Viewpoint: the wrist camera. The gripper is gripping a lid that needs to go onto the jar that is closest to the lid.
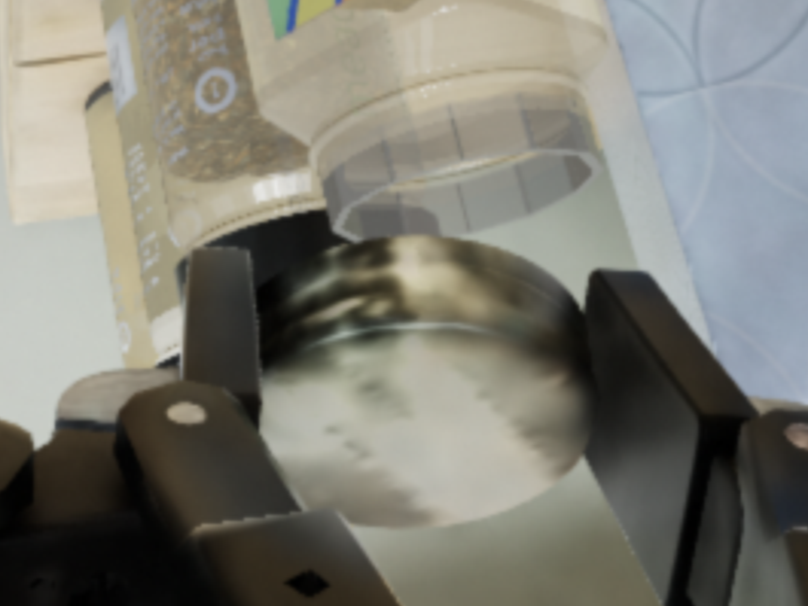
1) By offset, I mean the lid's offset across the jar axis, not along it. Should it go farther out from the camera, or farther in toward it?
Farther out from the camera, 18.8 mm.
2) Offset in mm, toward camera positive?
18.8 mm
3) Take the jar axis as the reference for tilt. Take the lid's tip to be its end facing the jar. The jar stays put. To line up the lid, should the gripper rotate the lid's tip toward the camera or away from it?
Rotate the tip 26.7° toward the camera.
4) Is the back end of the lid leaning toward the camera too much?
Yes
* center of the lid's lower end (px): (404, 354)
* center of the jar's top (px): (466, 200)
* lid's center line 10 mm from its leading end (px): (411, 424)
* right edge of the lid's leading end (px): (588, 327)
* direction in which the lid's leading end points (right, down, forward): [-0.01, -0.67, 0.74]
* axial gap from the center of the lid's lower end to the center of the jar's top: 22.3 mm
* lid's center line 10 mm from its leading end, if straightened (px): (423, 437)
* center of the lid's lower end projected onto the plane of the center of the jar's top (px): (365, 182)
